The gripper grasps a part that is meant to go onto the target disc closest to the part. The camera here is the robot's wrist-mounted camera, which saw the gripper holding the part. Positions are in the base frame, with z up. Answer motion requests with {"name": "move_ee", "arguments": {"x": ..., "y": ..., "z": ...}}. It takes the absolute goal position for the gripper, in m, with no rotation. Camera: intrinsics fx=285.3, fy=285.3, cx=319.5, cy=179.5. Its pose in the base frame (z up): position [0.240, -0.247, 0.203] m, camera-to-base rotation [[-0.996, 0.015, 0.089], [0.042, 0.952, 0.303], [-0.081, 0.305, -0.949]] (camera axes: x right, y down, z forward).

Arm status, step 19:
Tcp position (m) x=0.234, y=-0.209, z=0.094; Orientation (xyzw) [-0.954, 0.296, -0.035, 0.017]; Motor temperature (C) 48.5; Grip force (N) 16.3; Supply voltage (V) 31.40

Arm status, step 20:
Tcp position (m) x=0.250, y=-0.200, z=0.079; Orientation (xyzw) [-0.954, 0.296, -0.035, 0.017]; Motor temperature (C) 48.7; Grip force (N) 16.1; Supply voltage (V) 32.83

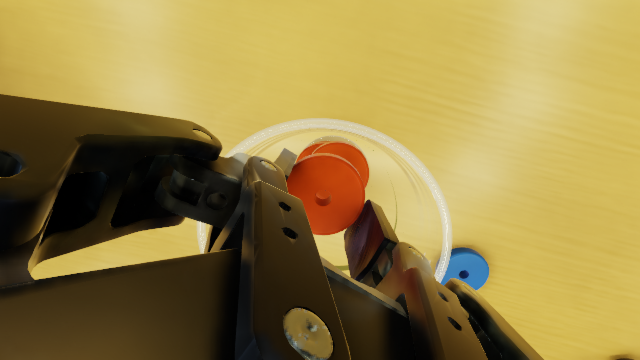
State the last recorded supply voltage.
32.83 V
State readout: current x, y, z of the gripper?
x=0.250, y=-0.200, z=0.079
